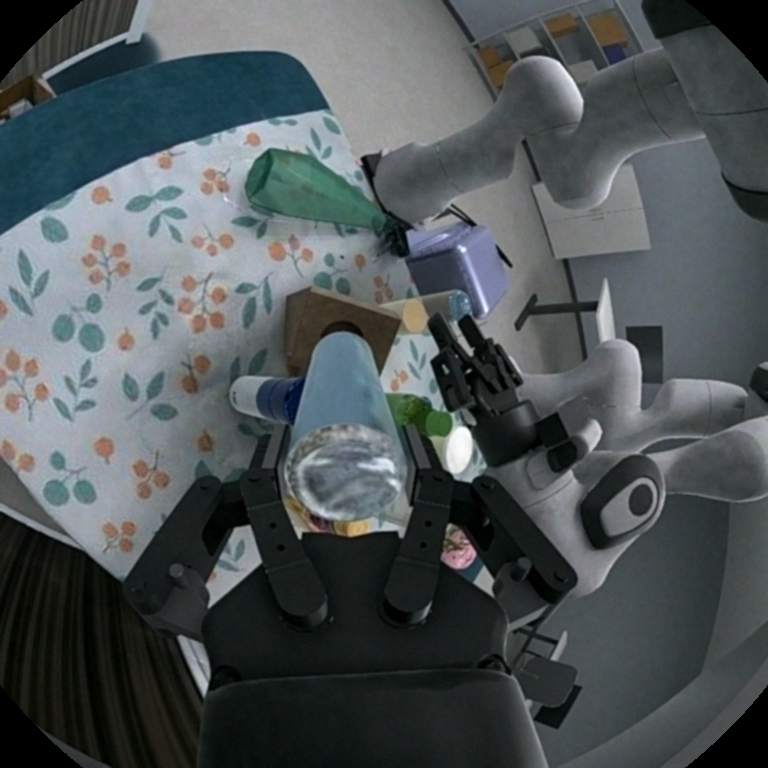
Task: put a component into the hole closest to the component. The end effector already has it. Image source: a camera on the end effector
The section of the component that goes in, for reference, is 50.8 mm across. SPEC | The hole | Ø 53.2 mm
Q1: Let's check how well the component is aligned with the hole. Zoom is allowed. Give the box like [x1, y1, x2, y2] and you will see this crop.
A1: [150, 180, 490, 520]
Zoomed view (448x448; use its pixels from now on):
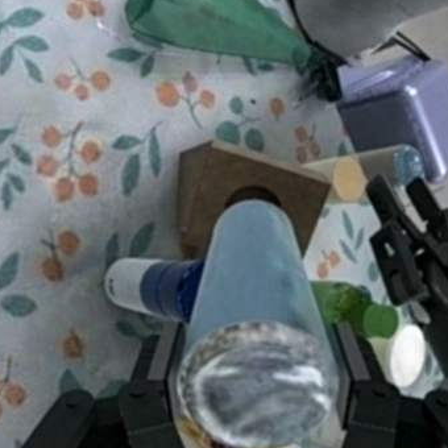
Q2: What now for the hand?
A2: Shift the component 20.5 mm farther from the camera. Then slide it straight in.
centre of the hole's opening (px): (252, 214)
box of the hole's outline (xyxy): [223, 185, 282, 241]
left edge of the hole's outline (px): (222, 215)
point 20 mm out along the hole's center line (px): (253, 221)
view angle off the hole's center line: 17°
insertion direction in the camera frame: [-0.13, -0.41, 0.90]
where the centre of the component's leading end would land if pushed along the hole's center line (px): (252, 191)
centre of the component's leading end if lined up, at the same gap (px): (254, 268)
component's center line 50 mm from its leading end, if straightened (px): (255, 272)
